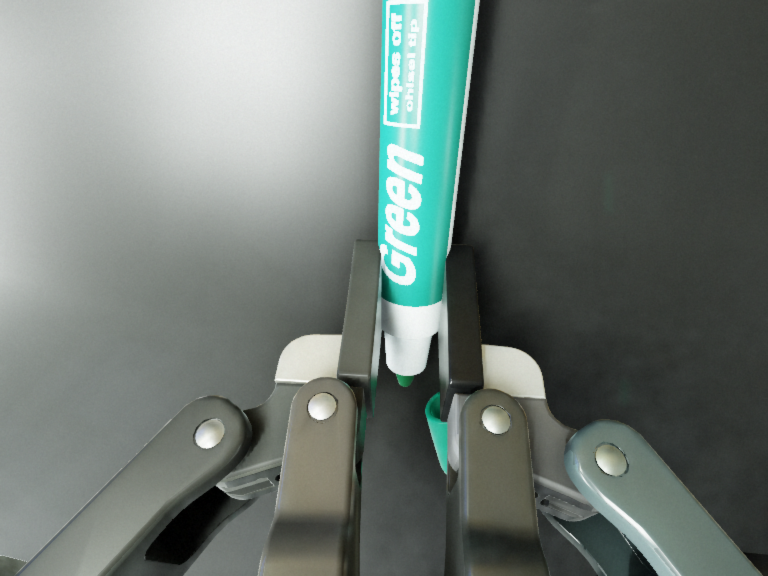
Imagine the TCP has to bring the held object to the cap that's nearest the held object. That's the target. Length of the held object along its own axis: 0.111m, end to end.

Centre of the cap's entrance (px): x=450, y=403
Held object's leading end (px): x=404, y=383
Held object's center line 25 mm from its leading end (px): x=409, y=308
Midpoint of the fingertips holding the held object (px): x=412, y=265
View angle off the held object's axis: 50.1°
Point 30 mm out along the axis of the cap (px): x=416, y=320
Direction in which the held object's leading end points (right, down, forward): [-0.03, 0.89, 0.46]

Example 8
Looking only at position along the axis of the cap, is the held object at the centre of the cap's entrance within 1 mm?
No
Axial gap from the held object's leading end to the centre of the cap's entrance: 12.9 mm
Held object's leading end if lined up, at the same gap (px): x=436, y=370
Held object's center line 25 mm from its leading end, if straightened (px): x=372, y=311
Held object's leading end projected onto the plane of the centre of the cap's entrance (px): x=419, y=417

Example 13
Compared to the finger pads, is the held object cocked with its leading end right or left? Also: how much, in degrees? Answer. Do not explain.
0.4° left

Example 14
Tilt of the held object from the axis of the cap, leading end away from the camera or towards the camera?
Away

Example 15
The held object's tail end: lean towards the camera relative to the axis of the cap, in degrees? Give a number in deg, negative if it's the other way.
8.6

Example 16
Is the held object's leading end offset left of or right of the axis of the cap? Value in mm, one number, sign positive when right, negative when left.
-10.0

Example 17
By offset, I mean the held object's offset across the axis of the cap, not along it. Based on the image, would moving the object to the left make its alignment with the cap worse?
Yes

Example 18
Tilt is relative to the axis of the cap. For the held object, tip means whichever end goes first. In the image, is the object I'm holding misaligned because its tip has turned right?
No

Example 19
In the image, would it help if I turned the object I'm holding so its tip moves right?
Yes
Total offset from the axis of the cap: 10.0 mm
